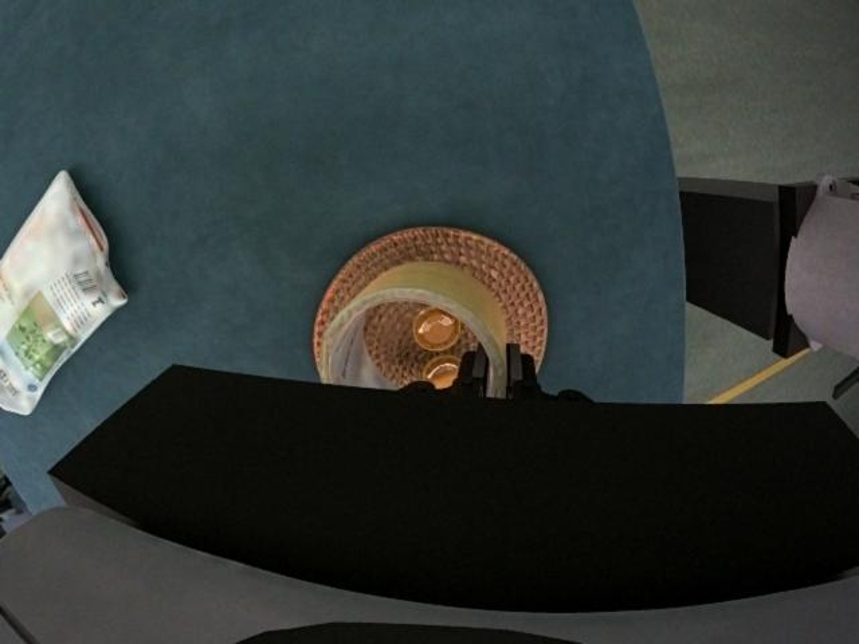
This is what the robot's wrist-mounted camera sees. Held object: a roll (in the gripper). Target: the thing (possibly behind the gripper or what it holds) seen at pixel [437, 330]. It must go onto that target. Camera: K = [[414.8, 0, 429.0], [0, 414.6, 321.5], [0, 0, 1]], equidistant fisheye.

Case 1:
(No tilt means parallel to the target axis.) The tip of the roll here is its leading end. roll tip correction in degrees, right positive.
-16
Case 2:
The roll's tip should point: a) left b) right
a
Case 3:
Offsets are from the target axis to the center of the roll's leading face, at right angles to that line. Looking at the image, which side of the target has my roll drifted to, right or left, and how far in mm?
Left, 7.0 mm
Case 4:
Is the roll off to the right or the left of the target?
It's off to the left.
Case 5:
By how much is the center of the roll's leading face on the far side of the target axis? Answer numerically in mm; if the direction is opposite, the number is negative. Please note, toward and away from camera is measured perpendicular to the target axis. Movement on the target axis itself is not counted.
-5.6
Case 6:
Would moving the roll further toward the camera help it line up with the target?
No
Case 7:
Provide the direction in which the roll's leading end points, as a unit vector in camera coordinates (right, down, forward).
[0.16, -0.35, 0.92]
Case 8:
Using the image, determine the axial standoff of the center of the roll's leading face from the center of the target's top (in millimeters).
20.1 mm
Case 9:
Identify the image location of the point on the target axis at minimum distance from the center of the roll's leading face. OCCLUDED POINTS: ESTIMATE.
[442, 341]
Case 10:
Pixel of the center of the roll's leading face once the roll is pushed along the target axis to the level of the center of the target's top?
[424, 326]
